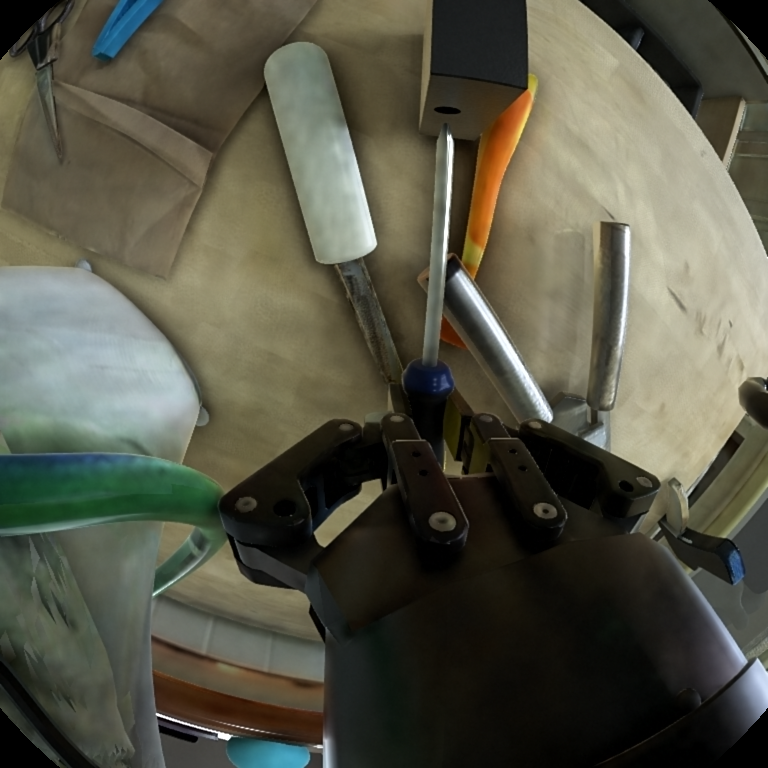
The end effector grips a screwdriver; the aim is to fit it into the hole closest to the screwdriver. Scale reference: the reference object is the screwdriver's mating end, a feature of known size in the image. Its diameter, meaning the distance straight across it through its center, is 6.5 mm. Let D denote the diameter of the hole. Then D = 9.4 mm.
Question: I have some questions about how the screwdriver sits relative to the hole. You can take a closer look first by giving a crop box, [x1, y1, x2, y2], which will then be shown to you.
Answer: [390, 90, 530, 230]
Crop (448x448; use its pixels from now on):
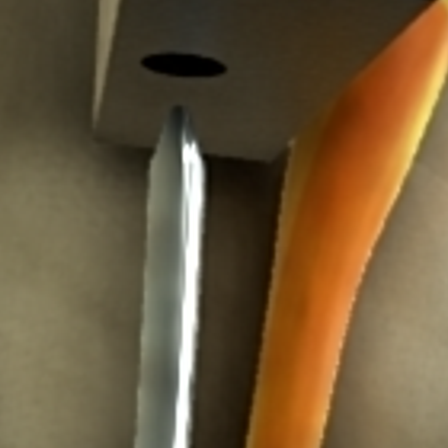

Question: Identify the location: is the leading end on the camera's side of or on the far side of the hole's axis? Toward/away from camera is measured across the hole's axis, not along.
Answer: far side

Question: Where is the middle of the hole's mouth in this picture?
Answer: (183, 65)

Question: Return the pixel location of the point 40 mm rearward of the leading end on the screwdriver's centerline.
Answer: (165, 423)

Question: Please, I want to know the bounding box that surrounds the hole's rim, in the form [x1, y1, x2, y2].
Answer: [140, 52, 227, 77]

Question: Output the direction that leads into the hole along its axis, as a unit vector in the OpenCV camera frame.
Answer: [0.05, -0.88, -0.47]

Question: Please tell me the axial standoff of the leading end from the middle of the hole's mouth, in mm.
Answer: 2.5 mm

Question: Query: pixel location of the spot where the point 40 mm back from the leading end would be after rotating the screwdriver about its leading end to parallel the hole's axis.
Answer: (159, 423)

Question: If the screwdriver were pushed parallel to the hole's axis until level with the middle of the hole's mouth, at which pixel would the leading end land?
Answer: (180, 88)
